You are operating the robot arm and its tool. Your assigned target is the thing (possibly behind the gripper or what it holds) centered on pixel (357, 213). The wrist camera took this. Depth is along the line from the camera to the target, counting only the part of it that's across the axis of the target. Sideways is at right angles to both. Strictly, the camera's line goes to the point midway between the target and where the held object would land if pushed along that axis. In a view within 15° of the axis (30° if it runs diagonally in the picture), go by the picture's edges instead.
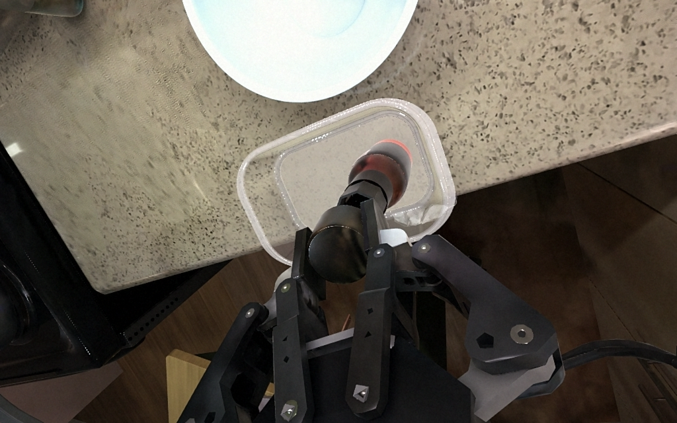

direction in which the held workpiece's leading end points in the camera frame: [0.14, -0.38, 0.91]
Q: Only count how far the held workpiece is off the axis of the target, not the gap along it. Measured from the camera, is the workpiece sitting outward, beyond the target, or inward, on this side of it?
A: Outward
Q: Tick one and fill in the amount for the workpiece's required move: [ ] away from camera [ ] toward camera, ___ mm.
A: Toward camera, 6 mm
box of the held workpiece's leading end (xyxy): [316, 204, 376, 260]
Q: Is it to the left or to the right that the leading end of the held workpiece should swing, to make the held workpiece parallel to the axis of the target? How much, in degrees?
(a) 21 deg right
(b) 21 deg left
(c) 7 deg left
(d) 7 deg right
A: d
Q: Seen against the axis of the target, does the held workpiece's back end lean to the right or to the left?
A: right
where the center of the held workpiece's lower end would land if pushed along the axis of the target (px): [353, 221]
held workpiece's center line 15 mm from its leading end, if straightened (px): [338, 245]
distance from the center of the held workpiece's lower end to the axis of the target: 6 mm
